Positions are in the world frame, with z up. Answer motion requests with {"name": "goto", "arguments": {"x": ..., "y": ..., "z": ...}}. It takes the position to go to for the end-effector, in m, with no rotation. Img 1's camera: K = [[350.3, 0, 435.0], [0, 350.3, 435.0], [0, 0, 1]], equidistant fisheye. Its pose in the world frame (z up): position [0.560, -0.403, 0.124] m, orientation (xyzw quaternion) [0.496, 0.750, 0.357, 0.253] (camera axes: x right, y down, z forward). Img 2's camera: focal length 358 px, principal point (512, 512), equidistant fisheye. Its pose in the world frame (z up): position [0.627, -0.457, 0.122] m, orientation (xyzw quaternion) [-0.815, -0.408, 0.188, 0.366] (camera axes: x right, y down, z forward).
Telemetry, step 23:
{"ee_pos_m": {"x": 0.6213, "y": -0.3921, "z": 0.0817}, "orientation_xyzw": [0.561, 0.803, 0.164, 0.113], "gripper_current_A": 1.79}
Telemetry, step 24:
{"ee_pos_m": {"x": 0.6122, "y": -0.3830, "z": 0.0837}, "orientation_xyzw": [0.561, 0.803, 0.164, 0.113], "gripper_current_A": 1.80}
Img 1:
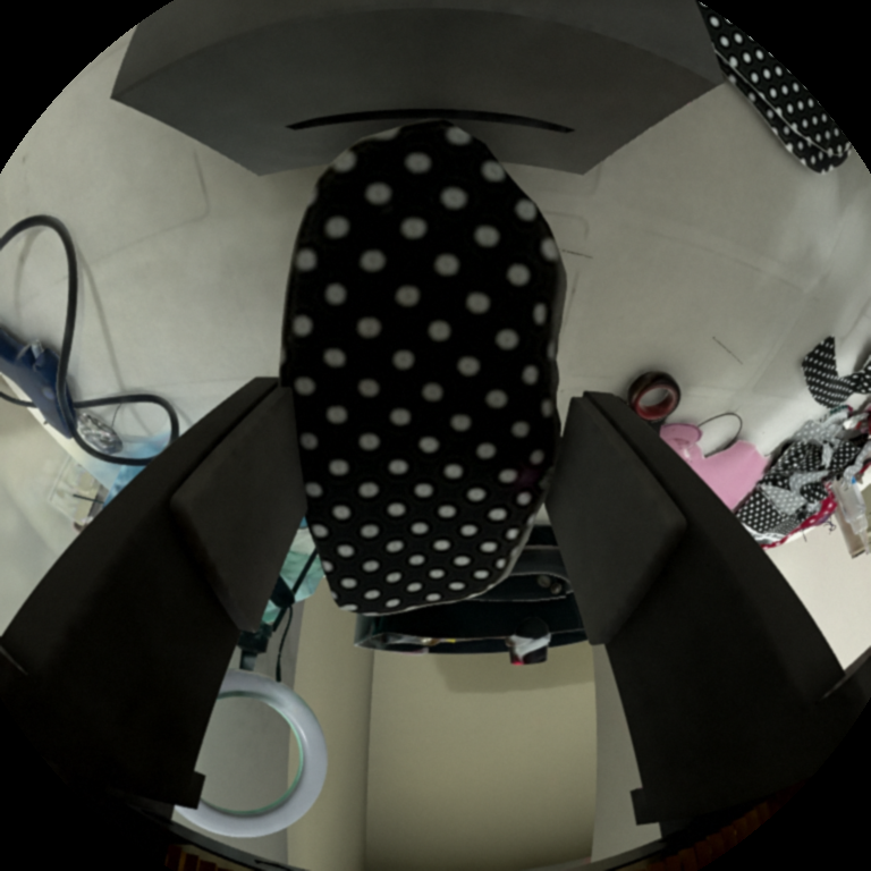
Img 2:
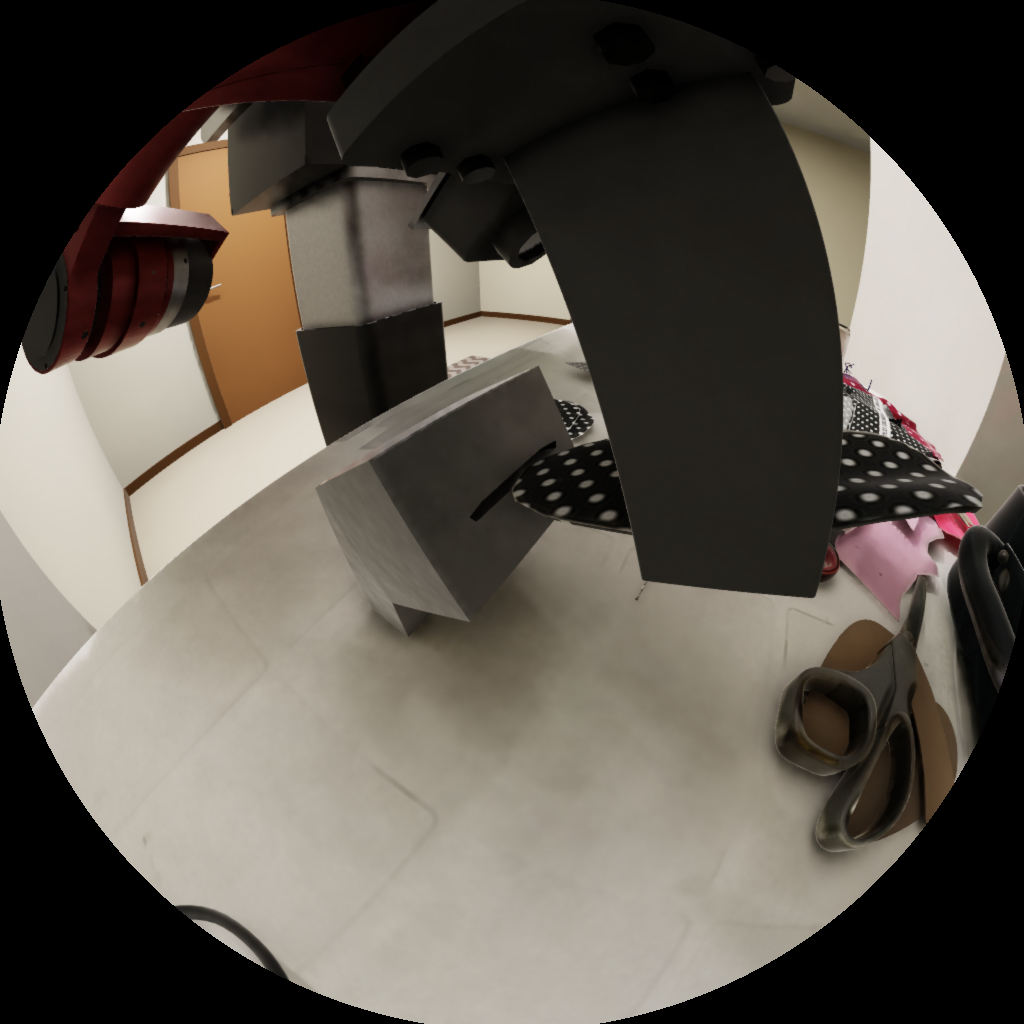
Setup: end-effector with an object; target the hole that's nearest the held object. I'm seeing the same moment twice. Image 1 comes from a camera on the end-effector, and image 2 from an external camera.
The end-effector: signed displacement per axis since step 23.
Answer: {"x": -0.0091, "y": 0.0091, "z": 0.0020}
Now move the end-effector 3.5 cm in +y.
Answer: {"name": "goto", "arguments": {"x": 0.6122, "y": -0.3480, "z": 0.0837}}
